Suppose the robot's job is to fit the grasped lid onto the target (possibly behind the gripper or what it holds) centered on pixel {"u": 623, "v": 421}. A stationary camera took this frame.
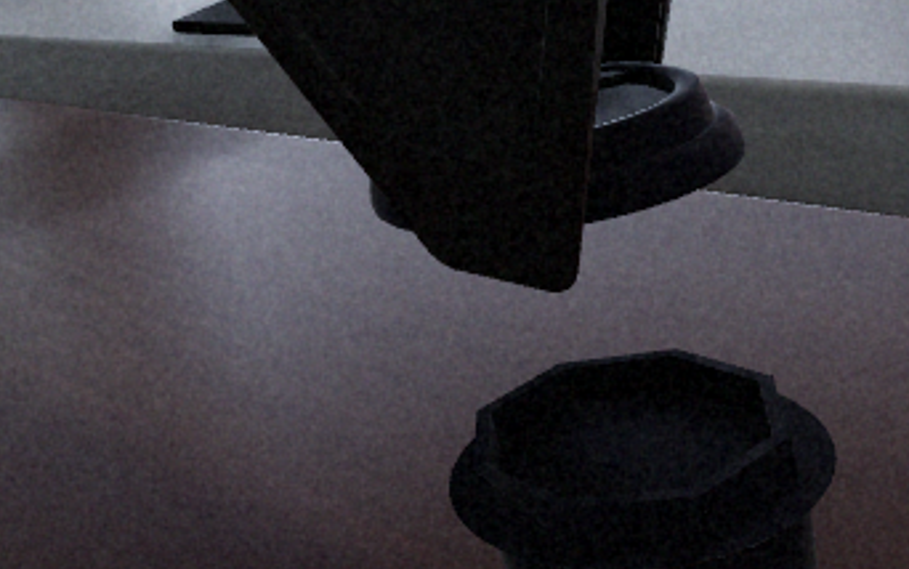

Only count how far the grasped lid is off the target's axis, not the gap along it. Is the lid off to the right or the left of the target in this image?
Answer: The left
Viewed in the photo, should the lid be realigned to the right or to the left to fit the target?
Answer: Right
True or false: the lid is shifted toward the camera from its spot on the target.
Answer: False
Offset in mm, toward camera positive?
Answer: -8.5 mm
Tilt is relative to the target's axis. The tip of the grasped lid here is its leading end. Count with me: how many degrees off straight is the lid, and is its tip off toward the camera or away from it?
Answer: 4 degrees, toward the camera.
